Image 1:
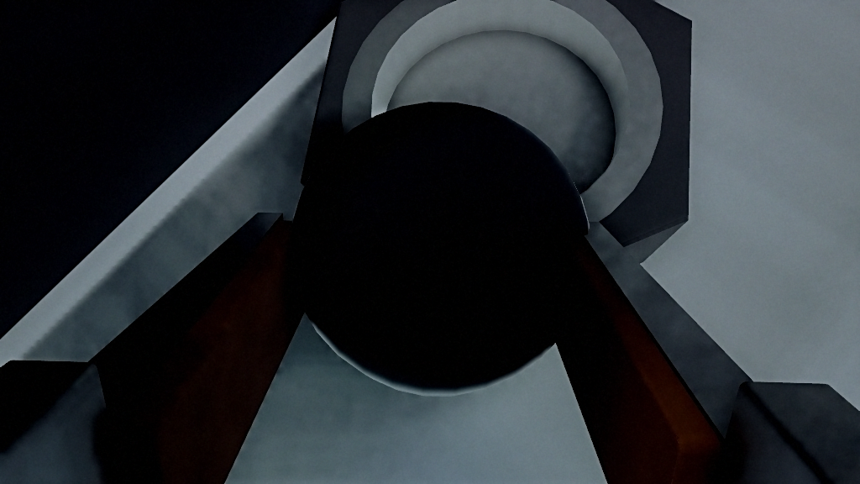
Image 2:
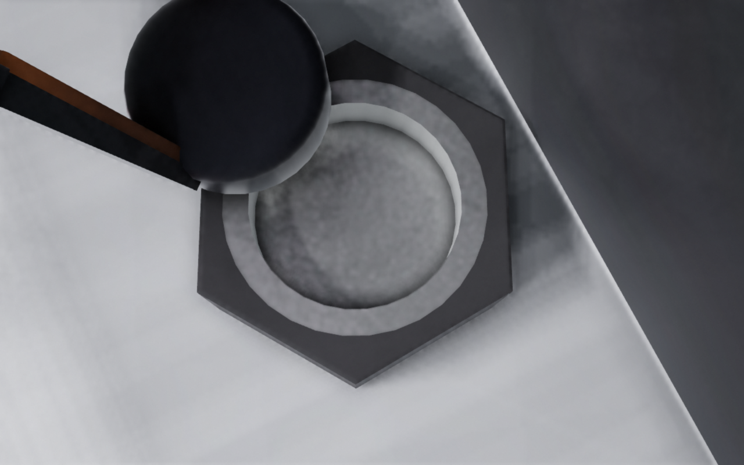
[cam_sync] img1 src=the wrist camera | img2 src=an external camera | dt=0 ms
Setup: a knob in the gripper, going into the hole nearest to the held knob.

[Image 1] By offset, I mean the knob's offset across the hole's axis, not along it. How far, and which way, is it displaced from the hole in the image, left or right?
13.1 mm left
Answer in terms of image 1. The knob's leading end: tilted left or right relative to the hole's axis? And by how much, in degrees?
6° left
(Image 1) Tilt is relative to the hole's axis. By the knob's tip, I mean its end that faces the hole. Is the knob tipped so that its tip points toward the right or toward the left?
Its tip points toward the left.
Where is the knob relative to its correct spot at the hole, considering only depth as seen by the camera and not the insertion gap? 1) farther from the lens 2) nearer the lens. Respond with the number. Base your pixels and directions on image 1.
2
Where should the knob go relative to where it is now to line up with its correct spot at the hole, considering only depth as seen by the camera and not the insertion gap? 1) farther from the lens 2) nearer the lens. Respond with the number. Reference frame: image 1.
1
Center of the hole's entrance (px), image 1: (497,99)
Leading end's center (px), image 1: (438,264)
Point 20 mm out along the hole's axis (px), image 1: (499,34)
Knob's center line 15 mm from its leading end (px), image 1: (440,238)
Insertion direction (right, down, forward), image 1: [0.10, 0.28, 0.95]
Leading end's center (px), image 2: (238,103)
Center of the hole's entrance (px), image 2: (355,202)
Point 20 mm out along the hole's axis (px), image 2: (354,178)
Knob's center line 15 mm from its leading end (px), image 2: (225,83)
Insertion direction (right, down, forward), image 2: [-0.02, 0.22, 0.98]
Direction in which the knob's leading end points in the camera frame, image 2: [0.01, 0.12, 0.99]
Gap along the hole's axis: 0.43 cm
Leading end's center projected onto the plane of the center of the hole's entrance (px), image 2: (240,109)
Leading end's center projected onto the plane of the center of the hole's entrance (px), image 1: (440,270)
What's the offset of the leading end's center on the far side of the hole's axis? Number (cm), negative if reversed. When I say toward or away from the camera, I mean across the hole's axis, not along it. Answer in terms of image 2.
+2.89
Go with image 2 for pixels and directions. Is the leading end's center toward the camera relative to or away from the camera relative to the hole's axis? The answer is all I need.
Away
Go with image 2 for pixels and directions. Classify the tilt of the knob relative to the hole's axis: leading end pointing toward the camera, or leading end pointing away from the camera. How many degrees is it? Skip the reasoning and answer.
5° away
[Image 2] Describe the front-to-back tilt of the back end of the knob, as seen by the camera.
Leaning toward the camera
